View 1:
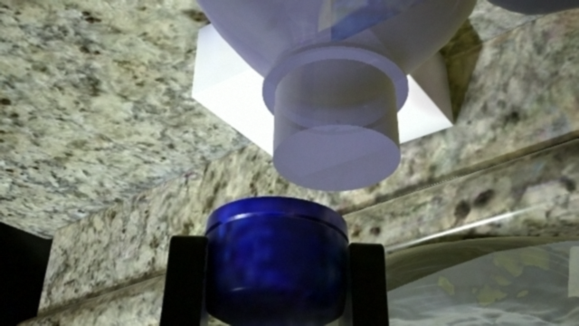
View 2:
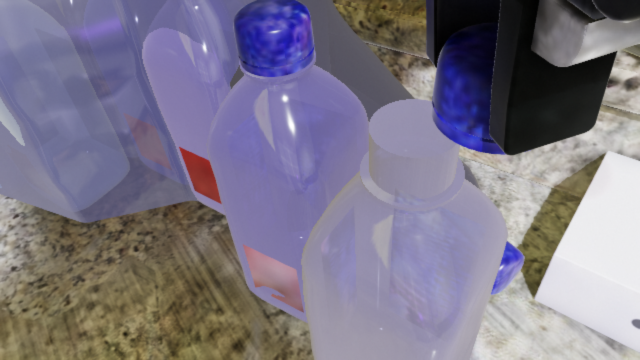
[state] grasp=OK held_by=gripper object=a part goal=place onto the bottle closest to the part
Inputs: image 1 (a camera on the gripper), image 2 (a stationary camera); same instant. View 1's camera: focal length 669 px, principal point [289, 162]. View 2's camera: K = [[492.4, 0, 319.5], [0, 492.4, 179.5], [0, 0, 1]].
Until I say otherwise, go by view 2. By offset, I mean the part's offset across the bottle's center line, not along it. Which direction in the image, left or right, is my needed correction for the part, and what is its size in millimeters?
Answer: Left, 19 mm
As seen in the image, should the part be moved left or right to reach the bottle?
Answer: Left
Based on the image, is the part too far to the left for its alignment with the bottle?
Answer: No
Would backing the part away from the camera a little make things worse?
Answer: No
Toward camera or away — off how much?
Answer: 2 mm toward the camera.
